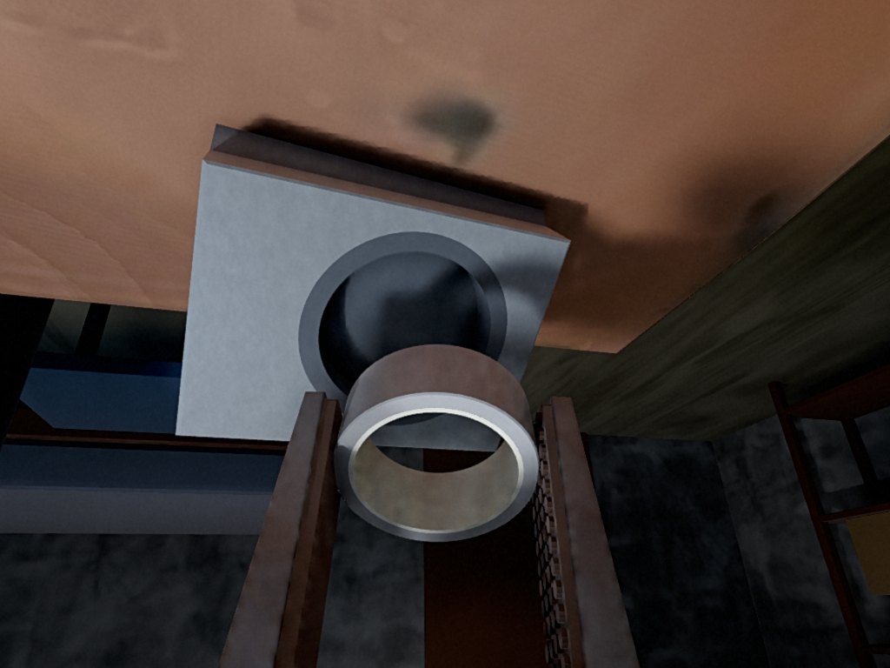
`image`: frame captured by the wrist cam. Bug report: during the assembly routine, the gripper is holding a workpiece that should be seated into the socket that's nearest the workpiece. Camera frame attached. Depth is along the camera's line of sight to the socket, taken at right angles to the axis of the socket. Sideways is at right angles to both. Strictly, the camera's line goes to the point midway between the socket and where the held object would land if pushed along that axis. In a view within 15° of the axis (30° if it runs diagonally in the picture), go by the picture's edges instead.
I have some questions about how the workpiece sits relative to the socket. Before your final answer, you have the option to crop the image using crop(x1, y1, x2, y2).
crop(130, 90, 600, 560)
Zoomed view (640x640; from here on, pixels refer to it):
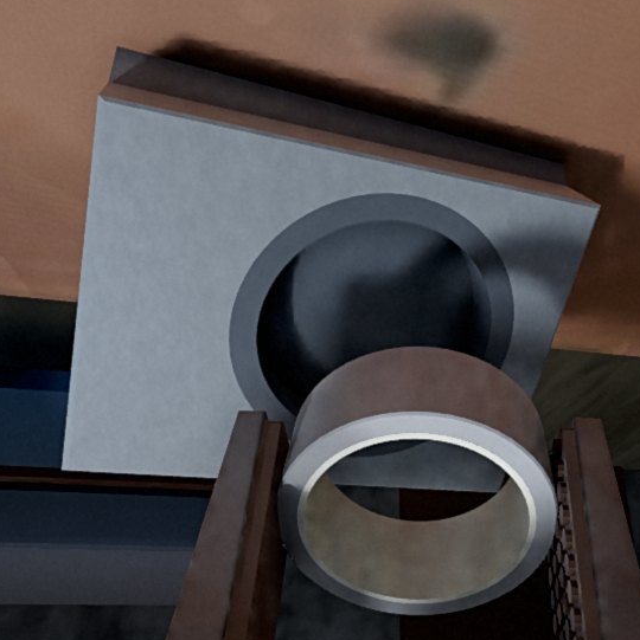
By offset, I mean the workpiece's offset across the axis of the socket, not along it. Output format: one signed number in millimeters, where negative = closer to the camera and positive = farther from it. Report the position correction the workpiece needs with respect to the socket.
-14.9
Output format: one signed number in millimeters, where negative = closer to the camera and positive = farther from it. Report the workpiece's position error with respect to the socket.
14.9
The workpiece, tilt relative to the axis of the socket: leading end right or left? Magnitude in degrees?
Right, 18 deg
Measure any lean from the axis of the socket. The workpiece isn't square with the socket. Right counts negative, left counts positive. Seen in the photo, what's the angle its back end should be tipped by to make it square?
-18°
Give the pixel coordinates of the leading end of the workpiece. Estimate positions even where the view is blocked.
(418, 450)
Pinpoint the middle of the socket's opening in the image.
(378, 335)
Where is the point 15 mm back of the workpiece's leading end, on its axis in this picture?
(417, 510)
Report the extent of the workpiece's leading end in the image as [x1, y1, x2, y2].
[294, 345, 544, 538]
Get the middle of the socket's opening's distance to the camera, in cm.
14.4 cm
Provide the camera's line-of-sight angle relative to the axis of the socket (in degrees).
28 deg
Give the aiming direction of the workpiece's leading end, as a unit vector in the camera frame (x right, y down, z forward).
[0.01, -0.53, 0.85]
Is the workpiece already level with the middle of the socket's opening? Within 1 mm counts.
No
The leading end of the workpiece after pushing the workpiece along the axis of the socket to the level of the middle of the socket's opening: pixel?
(394, 398)
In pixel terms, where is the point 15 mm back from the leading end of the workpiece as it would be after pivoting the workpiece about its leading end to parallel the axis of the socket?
(443, 500)
